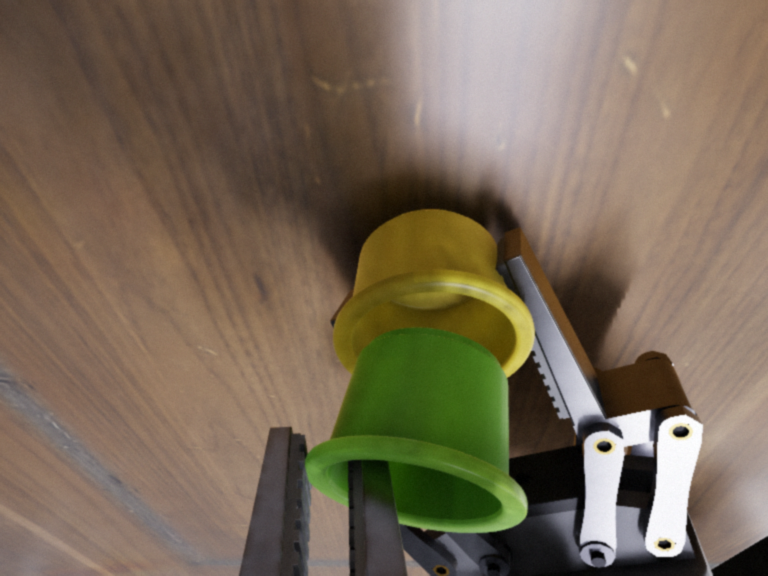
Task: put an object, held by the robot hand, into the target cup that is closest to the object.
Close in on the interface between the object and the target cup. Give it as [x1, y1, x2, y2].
[270, 216, 630, 576]
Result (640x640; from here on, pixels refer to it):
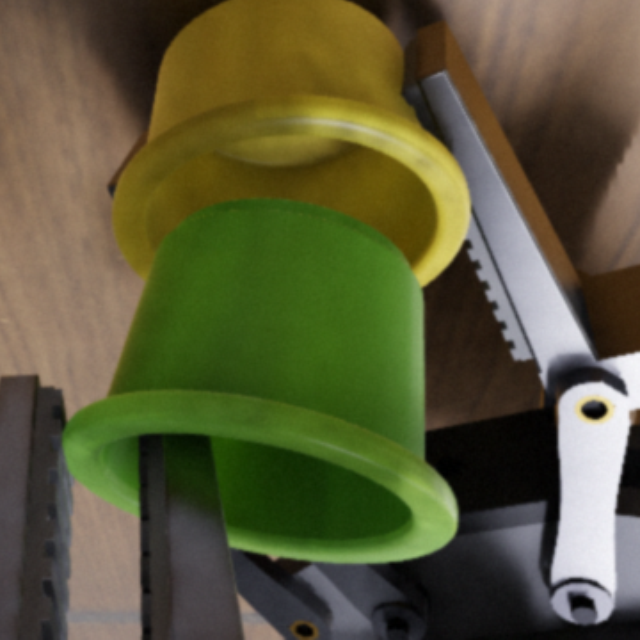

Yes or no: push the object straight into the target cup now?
No. Tilt the object's tail end 11.3° right and 2.9° toward the camera, pivoting on its leading end. Then push it straight in.

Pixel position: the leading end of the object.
(288, 267)

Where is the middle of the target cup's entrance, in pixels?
(288, 234)

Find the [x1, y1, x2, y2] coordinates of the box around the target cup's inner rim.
[144, 137, 437, 311]

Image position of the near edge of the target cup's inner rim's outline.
(282, 137)

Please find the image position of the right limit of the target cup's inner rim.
(438, 226)

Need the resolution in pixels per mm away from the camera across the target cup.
3.8

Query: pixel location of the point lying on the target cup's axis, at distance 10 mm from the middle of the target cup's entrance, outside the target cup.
(292, 290)

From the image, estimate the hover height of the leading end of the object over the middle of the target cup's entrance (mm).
6.1 mm

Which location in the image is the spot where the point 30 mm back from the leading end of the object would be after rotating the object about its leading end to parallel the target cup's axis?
(301, 465)

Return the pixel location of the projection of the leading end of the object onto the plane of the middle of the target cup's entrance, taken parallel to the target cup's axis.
(286, 234)

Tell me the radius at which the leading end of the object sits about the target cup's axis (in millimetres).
0.4 mm
